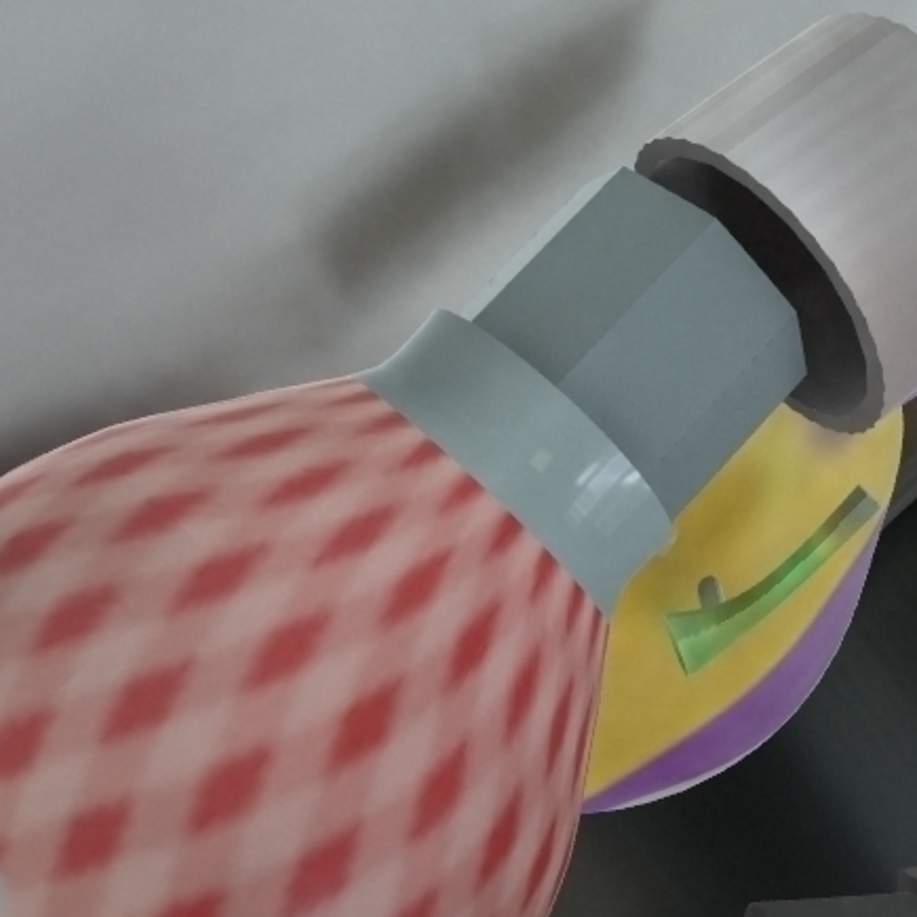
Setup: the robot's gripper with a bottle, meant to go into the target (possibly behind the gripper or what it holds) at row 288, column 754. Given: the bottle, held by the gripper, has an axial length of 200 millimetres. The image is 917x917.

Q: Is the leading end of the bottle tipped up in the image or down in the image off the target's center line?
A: up

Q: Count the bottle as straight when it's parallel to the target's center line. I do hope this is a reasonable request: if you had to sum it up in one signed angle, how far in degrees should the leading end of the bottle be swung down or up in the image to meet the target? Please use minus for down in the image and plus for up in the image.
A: -8°

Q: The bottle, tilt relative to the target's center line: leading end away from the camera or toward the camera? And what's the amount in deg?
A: 1 degree toward

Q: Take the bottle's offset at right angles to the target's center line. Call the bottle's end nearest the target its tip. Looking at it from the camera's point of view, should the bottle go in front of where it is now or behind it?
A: front

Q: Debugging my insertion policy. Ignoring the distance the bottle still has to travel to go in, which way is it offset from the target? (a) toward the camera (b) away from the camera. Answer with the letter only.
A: b

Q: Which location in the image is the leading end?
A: [697, 274]

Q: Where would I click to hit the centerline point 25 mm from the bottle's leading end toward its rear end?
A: [501, 478]

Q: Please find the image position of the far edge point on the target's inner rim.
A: [710, 319]

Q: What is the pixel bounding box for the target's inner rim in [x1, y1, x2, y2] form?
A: [649, 155, 868, 416]

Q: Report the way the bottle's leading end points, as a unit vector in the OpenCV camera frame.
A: [0.69, -0.71, -0.14]

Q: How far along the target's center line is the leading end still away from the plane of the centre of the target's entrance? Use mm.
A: 2 mm

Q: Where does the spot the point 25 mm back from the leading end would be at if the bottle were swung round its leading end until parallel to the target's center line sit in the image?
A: [474, 447]

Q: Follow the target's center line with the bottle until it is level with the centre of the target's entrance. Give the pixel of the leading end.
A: [717, 258]

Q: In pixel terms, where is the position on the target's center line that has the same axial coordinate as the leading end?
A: [734, 305]
